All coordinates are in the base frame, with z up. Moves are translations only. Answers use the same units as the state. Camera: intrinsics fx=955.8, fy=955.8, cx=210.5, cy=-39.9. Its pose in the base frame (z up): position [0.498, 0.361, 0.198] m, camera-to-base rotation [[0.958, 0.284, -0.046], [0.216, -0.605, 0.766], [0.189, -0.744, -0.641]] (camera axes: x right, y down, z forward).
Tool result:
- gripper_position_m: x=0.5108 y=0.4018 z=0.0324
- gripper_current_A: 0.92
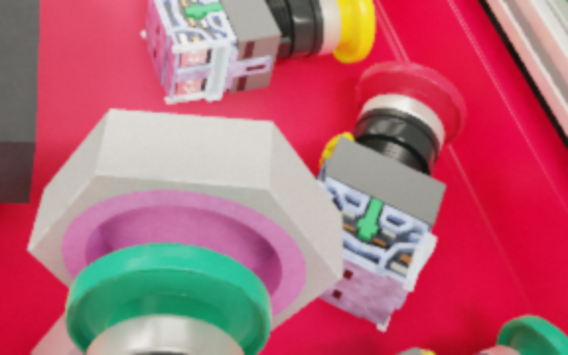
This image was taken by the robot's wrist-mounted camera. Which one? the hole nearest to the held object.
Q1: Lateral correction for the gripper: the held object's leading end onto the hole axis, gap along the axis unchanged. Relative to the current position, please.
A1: x=0.0026 y=0.0003 z=-0.0076
